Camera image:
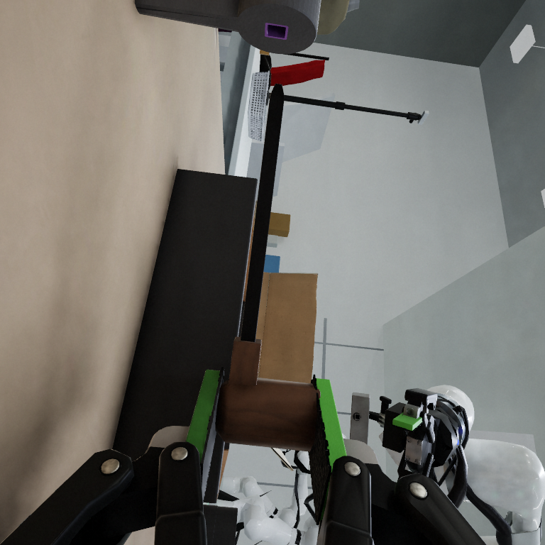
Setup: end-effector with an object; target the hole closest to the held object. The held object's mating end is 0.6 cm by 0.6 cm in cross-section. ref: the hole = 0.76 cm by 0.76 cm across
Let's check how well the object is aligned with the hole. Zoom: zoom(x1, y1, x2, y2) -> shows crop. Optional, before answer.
zoom(190, 0, 380, 190)
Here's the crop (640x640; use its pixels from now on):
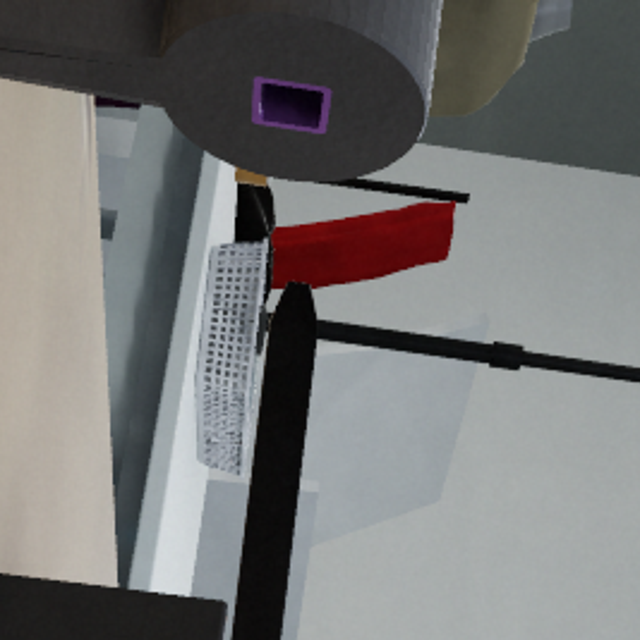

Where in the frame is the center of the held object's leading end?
[299, 287]

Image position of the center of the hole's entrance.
[290, 106]

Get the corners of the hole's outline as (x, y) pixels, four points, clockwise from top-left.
[261, 82], [323, 92], [318, 129], [259, 119]

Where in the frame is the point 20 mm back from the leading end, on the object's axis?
[279, 446]

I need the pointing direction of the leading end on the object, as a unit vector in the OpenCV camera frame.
[0.12, -0.99, 0.02]

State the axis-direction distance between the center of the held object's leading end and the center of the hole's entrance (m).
0.0222

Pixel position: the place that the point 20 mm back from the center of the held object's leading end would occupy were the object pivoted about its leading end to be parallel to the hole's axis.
[279, 450]

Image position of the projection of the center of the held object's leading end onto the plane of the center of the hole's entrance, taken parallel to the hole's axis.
[321, 102]

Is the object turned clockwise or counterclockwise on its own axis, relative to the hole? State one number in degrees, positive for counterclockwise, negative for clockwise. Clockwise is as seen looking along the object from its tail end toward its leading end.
+2

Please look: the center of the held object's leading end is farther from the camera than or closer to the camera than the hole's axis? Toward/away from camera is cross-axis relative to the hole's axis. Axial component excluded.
closer

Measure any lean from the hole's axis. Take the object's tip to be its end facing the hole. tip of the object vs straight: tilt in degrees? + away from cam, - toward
+4°
